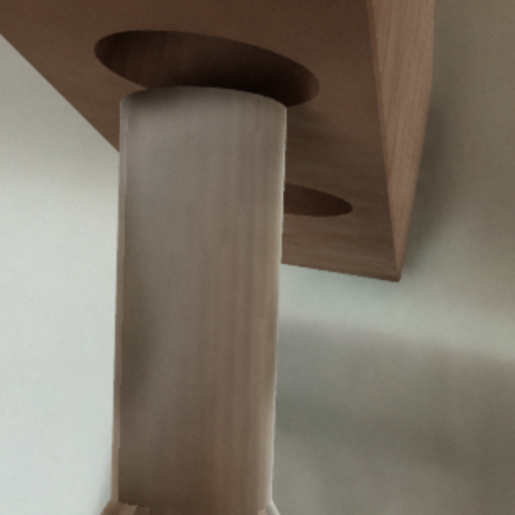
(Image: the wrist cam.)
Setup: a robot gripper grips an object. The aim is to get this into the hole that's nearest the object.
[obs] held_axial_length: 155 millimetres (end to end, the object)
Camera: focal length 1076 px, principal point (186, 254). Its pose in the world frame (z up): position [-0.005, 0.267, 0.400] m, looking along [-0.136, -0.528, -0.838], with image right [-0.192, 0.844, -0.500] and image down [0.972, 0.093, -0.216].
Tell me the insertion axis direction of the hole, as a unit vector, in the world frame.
[-1.00, 0.00, 0.00]

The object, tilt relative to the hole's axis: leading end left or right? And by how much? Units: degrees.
left, 7°

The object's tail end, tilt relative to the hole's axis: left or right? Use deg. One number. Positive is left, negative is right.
-7

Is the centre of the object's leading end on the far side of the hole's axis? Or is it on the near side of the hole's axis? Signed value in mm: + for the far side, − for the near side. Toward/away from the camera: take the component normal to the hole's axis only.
2

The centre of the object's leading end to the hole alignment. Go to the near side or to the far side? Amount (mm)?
near side, 2 mm

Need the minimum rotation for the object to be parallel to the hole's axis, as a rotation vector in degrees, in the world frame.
[0, -4, -6]

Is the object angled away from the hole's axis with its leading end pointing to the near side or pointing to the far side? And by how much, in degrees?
0°

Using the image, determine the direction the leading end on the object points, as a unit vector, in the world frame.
[-0.99, -0.11, 0.07]

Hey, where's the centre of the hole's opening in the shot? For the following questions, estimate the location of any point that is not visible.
(206, 72)

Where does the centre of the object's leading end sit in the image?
(203, 104)

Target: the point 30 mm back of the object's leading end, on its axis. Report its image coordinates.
(183, 402)

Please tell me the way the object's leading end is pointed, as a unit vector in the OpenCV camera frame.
[0.07, -0.99, 0.13]

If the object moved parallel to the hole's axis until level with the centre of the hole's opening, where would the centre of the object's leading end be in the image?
(208, 78)
